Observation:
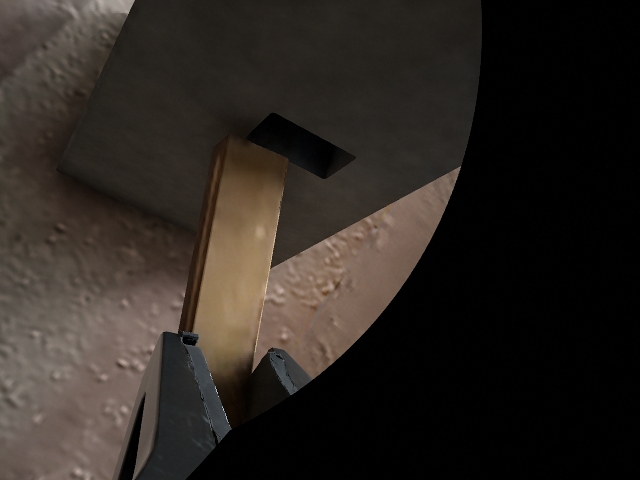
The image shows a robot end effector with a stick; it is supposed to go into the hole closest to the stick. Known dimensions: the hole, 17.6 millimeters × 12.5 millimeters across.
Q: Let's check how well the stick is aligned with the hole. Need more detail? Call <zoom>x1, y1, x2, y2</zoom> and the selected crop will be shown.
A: <zoom>0, 0, 390, 390</zoom>
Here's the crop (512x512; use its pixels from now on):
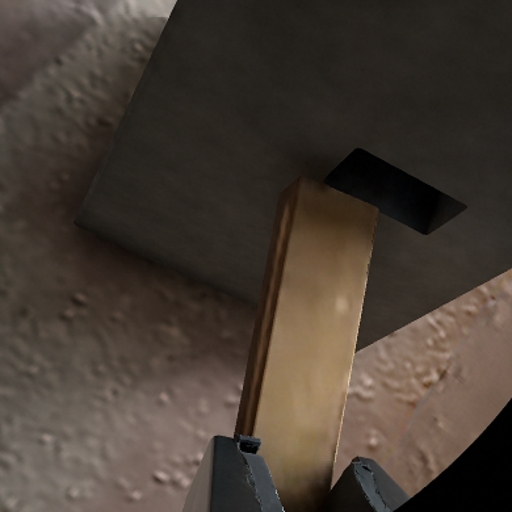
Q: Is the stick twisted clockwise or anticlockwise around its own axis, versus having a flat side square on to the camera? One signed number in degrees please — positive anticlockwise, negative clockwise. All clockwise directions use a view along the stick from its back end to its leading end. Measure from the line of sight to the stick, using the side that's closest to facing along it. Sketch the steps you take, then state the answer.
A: Across its leading end, its midline runs from [289, 182] to [369, 210]
Square to the camera, that would run from [285, 188] to [373, 204]
So it's rolled about 21° clockwise
Answer: -21
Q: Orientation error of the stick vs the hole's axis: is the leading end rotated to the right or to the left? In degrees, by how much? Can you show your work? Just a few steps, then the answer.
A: Leading end at [329, 196]
30 mm back along its center line: [293, 407]
If it were straight, that would be at [258, 394]
The difference has a component of 37.4 px to the right
At about 7.92 px/mm, that's 37.4 / 7.92 = 4.7 mm
Its back end leans asin(4.7 / 30) = 9° that way, so its leading end points to the left
Answer: left, 9 degrees
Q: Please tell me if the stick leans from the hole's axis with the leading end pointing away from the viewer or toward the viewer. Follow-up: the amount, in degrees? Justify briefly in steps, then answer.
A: If it were straight, the stick would be seen about 61° from end-on
It's seen about 66° from end-on
Its back end leans 66 - 61 = 5° away from the viewer, so its leading end points toward the viewer
Answer: toward, 5 degrees
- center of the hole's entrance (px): [394, 194]
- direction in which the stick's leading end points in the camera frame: [0.13, -0.94, 0.31]
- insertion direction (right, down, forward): [0.26, -0.88, 0.40]
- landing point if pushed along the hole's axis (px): [335, 180]
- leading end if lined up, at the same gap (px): [388, 210]
